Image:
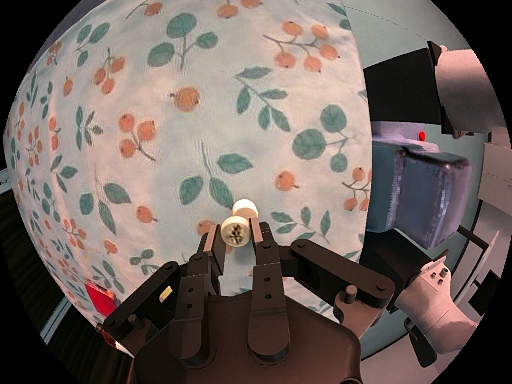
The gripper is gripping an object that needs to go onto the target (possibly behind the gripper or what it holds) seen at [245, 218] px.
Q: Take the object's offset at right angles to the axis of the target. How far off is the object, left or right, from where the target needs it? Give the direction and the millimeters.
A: 8 mm left

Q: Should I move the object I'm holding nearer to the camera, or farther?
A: I should move it farther.

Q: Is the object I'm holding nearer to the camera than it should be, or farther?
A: It's nearer than it should be.
